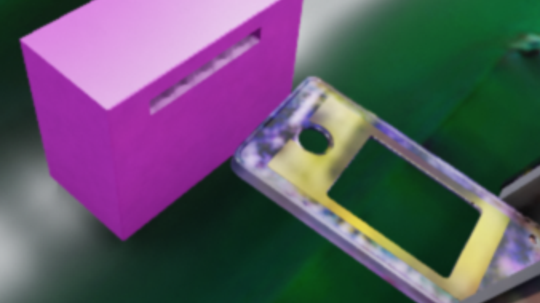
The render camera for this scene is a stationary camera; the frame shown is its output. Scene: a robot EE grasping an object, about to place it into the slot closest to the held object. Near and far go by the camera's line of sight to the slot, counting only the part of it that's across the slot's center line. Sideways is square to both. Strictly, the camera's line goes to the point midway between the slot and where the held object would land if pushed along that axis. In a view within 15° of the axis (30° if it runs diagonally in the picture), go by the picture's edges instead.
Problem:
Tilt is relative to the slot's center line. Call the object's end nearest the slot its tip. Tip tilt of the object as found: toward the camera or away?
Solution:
As found, the tip is tilted 12° toward the camera.
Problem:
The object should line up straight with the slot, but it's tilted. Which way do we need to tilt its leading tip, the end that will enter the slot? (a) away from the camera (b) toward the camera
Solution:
a
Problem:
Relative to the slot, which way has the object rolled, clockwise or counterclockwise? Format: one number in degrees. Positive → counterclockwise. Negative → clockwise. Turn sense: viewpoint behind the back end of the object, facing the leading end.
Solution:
-7
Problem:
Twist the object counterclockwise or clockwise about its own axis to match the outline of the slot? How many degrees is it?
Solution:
counterclockwise, 7 degrees
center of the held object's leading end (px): (270, 116)
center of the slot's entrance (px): (208, 68)
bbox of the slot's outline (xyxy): [149, 26, 261, 115]
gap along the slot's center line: 30 mm
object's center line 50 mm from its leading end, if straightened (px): (388, 202)
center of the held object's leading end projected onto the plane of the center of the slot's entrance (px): (207, 69)
